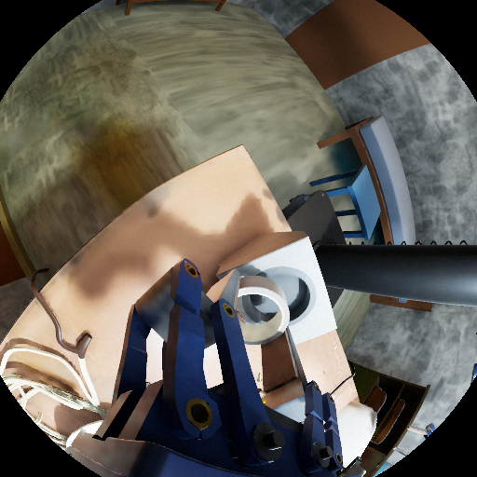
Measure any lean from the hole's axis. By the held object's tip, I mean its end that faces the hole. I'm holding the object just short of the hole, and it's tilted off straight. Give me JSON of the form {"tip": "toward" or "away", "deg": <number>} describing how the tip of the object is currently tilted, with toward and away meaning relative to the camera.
{"tip": "away", "deg": 5}
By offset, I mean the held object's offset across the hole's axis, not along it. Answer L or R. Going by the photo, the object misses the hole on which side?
L
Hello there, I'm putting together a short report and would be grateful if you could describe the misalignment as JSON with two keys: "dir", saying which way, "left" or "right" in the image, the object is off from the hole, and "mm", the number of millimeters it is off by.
{"dir": "left", "mm": 19.0}
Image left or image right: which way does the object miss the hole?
Image left
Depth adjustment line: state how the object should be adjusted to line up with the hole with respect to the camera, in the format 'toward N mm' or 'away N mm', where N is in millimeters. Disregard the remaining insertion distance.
away 2.7 mm
